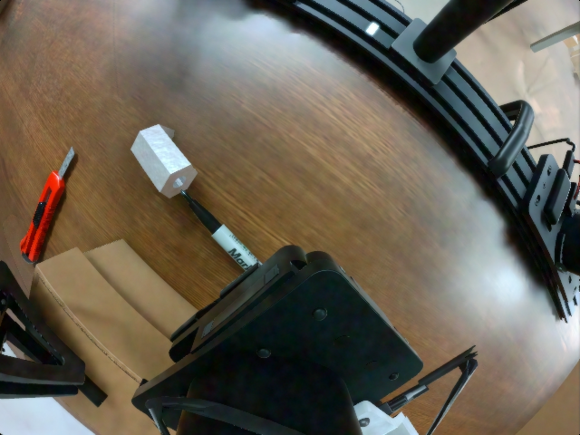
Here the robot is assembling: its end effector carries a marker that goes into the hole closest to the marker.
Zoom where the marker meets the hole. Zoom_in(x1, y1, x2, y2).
zoom_in(140, 160, 240, 260)
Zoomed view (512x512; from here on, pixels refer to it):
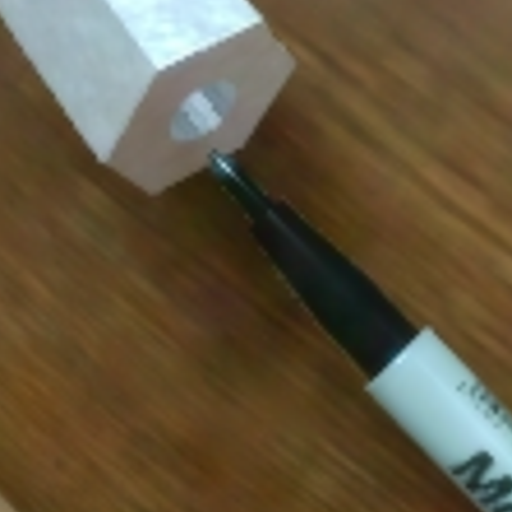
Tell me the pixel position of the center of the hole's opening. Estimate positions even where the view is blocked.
[203, 111]
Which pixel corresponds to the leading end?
[210, 151]
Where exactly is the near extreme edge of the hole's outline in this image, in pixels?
[191, 95]
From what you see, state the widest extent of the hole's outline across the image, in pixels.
81 px
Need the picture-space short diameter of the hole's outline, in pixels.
39 px
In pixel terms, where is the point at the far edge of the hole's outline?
[214, 126]
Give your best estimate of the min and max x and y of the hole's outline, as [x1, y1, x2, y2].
[170, 81, 236, 141]
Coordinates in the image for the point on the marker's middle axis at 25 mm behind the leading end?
[341, 298]
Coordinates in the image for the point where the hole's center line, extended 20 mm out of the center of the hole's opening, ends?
[290, 222]
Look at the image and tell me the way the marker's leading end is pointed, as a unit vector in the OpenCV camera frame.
[-0.66, -0.73, -0.19]
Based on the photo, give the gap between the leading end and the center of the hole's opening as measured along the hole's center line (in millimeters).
7 mm
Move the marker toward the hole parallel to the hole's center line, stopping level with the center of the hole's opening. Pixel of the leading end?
[182, 115]
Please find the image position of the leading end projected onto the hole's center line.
[230, 146]
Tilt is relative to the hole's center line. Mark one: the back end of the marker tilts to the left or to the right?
right
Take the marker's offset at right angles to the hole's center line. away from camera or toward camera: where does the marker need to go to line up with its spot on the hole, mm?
away from camera, 3 mm
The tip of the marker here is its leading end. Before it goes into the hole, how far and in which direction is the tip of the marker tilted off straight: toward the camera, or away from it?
17.1° toward the camera
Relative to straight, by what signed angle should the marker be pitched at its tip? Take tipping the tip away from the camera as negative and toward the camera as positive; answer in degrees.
-17.1°
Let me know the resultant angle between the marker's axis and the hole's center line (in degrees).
17.4 degrees
